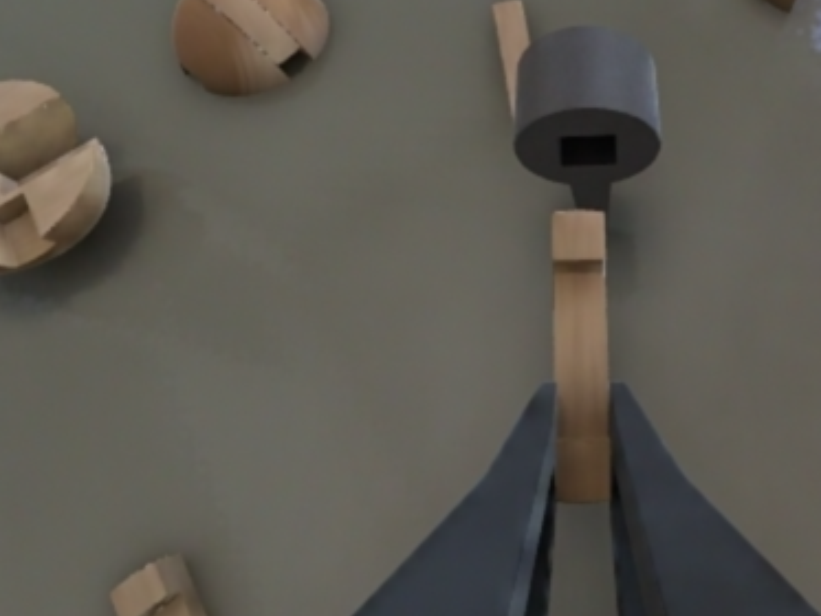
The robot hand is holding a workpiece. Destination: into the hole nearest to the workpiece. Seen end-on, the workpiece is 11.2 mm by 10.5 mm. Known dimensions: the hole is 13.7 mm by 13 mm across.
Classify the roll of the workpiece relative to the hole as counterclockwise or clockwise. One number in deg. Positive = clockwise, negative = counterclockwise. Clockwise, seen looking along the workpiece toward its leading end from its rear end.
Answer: 3.4

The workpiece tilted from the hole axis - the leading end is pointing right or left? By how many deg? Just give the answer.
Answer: left, 0.3°

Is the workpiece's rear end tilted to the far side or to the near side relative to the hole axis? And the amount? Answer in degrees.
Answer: far side, 7.9°

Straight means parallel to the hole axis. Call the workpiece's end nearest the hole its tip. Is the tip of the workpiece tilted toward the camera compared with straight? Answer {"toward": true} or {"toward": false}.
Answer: {"toward": true}

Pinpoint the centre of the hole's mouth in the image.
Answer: (587, 151)

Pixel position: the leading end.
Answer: (577, 213)

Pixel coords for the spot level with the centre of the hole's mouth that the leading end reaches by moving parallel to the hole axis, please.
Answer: (577, 151)
